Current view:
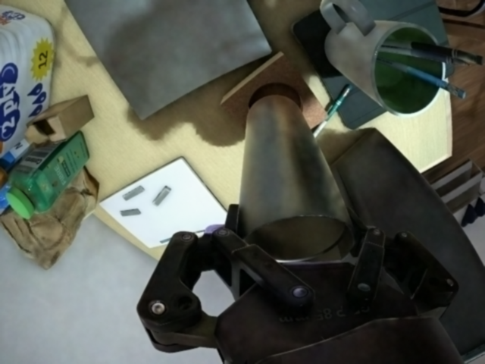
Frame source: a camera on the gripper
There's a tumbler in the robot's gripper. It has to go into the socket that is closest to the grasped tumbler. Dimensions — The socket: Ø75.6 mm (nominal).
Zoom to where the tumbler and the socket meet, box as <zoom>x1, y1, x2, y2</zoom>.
<zoom>90, 20, 370, 300</zoom>
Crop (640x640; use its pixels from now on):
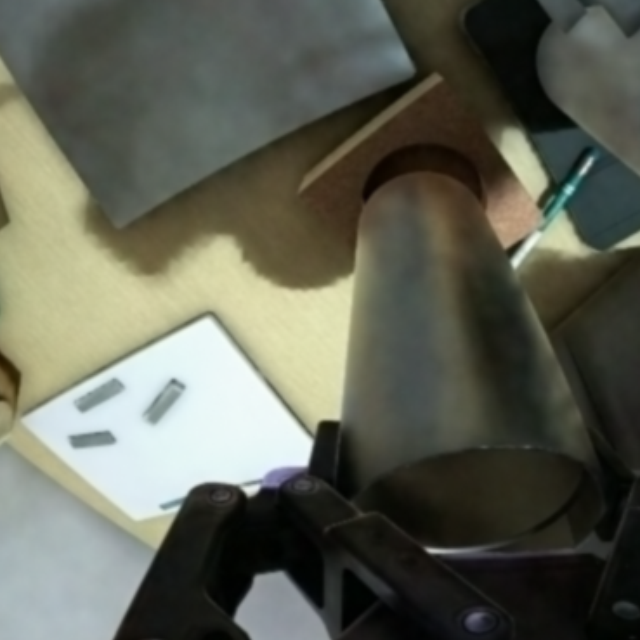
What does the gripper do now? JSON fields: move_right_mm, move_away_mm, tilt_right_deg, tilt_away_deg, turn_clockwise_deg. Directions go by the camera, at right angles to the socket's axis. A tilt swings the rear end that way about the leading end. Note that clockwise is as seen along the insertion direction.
{"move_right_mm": 5.1, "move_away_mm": -7.4, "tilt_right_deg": 0, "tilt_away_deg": -2, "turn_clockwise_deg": 0}
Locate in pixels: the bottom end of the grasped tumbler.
(422, 230)
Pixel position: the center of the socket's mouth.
(425, 203)
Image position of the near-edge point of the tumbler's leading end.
(408, 172)
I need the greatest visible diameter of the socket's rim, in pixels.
125
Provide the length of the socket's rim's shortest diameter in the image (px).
115
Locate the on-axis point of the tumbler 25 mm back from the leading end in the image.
(426, 250)
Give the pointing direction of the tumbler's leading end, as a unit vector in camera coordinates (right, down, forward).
[0.04, -0.66, 0.75]
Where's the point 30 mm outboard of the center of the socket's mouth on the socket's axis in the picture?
(430, 222)
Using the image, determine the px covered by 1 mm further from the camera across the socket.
1.5
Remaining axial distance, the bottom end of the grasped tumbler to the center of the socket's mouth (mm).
Hard to tell from this far: roughly 8 to 40 mm. A closer look would help.
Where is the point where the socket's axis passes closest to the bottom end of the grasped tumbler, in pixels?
(428, 216)
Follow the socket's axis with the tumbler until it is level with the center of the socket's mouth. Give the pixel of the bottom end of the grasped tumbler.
(419, 215)
